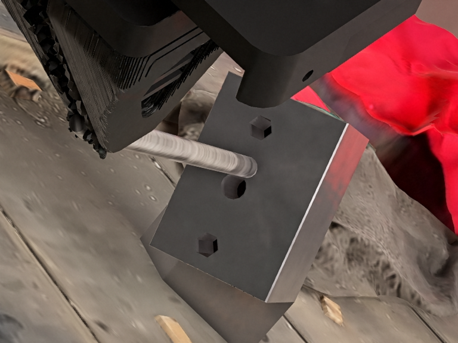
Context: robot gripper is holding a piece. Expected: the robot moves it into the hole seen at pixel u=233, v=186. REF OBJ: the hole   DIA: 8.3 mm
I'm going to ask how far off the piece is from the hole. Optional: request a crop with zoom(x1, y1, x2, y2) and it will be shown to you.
zoom(180, 90, 300, 210)
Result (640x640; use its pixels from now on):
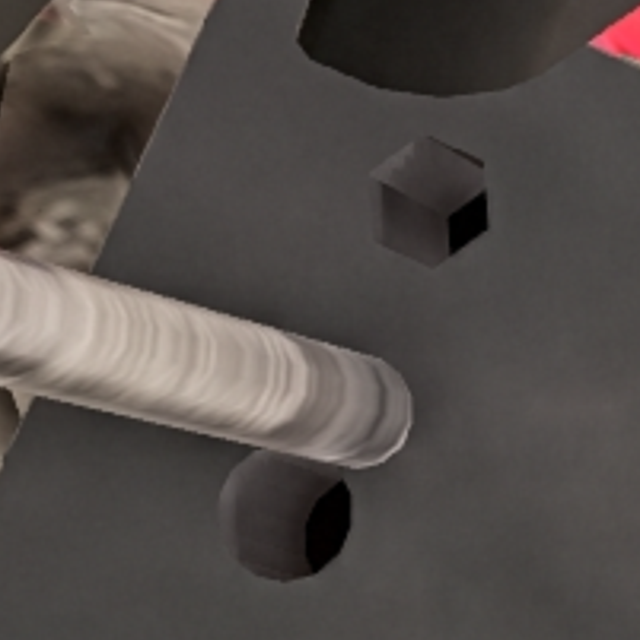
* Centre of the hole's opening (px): (284, 512)
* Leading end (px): (357, 411)
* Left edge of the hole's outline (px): (216, 514)
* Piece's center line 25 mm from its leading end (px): (230, 378)
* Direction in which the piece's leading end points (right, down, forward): [0.30, 0.07, 0.95]
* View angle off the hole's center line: 15°
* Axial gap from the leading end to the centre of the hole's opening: 2.1 mm
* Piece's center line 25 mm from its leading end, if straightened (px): (250, 368)
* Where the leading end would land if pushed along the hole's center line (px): (365, 414)
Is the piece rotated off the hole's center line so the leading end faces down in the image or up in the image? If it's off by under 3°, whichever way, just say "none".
none
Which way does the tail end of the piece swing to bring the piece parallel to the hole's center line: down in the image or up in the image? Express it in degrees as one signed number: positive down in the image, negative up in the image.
-1
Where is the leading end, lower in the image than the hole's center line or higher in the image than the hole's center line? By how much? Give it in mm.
Higher, 5.7 mm
